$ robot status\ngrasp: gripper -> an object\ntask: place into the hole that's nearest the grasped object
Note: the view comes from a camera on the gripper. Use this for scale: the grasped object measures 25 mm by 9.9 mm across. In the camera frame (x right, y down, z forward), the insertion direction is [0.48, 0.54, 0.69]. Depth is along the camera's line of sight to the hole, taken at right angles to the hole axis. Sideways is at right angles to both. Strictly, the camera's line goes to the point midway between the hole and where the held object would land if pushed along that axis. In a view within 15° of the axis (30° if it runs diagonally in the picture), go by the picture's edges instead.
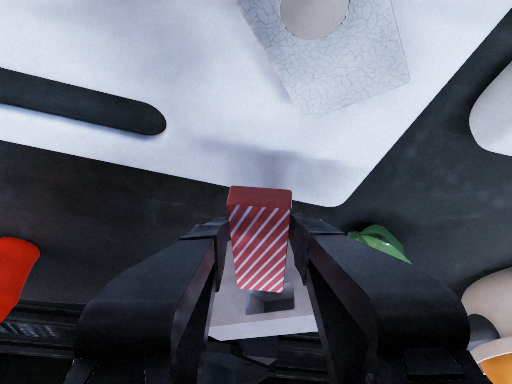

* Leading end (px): [260, 282]
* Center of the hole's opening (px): [269, 298]
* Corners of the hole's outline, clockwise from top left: [246, 289], [294, 281], [294, 309], [245, 315]
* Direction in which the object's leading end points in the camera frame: [0.02, 0.64, 0.77]
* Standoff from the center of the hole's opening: 10.4 mm
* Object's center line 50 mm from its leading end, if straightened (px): [209, 242]
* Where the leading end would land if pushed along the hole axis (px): [269, 289]
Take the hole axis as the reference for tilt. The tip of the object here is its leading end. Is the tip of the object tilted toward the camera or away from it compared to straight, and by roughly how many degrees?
Away from the camera, 20°
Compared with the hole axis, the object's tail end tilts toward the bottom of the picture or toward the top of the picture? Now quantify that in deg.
Up, 19°
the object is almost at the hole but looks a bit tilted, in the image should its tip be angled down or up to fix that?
its tip should be angled up.
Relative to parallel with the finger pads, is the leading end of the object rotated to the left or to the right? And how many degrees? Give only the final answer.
Right, 1°
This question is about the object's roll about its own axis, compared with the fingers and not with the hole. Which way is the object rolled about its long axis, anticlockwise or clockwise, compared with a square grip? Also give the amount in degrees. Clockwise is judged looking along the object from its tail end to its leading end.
Clockwise, 7°
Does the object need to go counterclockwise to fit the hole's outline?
Yes
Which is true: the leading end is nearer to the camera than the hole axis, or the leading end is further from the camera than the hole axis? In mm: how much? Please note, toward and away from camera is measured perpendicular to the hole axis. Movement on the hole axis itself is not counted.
Further, 3.8 mm
